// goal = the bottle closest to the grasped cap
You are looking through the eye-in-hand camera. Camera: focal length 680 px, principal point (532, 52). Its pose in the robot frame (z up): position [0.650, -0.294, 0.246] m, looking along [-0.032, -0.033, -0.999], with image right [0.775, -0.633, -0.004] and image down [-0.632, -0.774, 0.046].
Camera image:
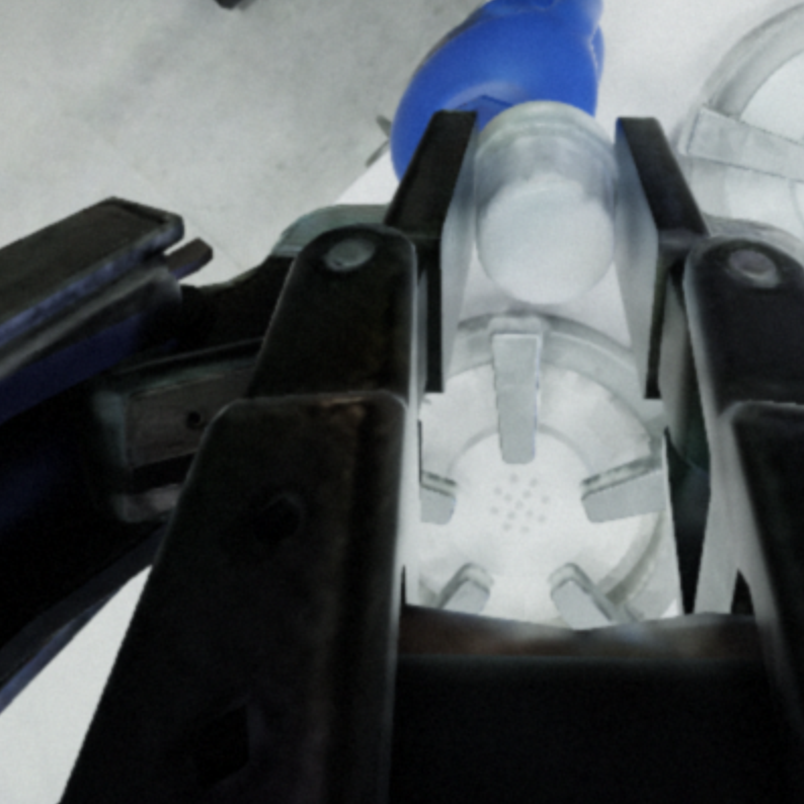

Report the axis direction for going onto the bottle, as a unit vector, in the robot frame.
[0.00, 0.00, -1.00]
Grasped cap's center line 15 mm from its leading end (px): (545, 214)
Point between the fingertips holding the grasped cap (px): (544, 168)

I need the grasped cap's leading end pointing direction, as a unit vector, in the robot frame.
[0.15, 0.19, -0.97]
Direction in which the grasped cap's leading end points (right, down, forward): [0.00, -0.29, 0.96]
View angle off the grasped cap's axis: 26°
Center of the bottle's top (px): (484, 147)

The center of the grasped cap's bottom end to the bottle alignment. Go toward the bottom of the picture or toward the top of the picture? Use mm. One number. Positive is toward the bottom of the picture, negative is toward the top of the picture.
0.7
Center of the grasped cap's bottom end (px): (543, 167)

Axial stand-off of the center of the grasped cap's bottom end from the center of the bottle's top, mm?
Unclear when looking along the axis: probably 11 to 26 mm. A look from the side would help.
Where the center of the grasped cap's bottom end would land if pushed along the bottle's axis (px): (542, 143)

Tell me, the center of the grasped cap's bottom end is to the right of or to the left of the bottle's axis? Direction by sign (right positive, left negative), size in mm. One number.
11.6

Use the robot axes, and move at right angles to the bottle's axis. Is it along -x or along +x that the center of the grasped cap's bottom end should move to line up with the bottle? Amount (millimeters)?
9.4 mm -x

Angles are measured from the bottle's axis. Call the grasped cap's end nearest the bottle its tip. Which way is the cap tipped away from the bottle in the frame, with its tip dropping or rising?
rising

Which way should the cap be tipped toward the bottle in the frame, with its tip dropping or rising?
dropping
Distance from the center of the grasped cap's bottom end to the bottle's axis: 11.6 mm
